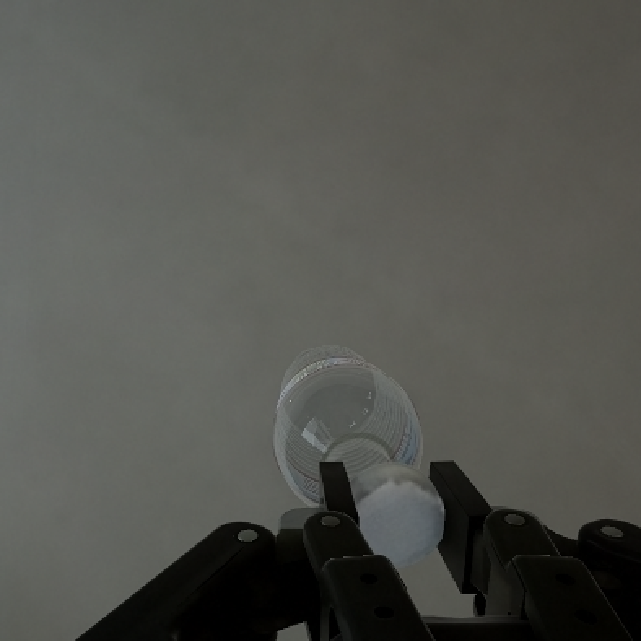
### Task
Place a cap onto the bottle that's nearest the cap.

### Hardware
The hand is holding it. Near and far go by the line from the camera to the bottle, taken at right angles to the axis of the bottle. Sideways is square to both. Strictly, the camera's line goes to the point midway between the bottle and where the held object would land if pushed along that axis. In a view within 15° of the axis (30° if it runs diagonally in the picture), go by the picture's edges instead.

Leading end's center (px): (388, 507)
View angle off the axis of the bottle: 20 deg
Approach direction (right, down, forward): [0.01, -0.24, 0.97]
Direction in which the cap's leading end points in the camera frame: [-0.01, -0.30, 0.95]
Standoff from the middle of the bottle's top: 24 mm
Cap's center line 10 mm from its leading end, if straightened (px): (394, 520)
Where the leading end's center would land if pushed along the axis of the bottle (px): (376, 481)
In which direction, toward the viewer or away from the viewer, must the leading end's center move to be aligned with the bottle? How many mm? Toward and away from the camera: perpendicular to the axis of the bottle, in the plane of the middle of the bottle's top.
2 mm toward
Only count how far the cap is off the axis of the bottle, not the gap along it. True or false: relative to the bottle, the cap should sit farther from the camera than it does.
False
